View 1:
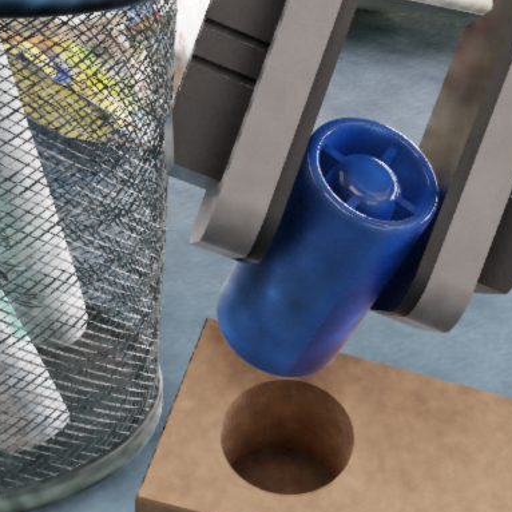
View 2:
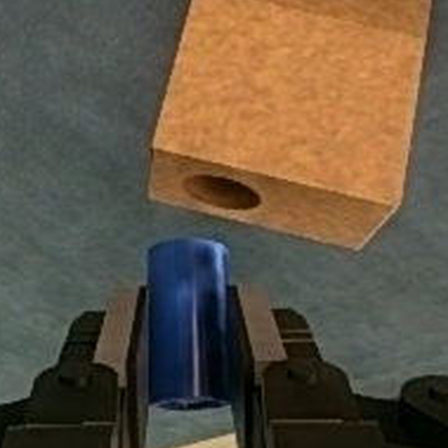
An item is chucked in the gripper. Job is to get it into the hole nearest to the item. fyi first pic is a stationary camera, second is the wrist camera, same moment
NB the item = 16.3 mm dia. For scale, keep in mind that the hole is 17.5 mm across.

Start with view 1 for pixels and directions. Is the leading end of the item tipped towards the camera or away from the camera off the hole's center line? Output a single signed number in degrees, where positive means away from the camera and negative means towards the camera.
1
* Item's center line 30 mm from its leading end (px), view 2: (190, 404)
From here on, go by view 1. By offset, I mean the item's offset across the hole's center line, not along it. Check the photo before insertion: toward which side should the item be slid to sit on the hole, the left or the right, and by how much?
The right, 3 mm
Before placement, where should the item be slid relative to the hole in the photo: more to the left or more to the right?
It should be slid more to the right.
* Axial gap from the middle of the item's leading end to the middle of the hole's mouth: 16 mm
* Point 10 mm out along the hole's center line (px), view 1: (295, 394)
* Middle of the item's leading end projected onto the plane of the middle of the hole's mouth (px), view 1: (269, 392)
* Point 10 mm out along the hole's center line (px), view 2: (210, 236)
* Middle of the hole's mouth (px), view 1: (287, 435)
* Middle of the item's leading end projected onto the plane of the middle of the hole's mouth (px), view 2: (204, 178)
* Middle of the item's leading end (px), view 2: (186, 251)
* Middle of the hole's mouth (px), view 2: (220, 193)
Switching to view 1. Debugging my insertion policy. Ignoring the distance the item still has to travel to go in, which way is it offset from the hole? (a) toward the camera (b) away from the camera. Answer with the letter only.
b
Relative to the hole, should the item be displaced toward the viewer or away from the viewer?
Toward the viewer
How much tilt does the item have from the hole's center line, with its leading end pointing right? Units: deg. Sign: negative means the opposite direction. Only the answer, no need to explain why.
-15
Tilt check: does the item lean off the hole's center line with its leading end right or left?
Left
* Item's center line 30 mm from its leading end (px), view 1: (374, 173)
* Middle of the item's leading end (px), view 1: (279, 321)
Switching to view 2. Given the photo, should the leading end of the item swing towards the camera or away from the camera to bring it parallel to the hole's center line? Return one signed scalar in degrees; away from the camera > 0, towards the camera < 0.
-1
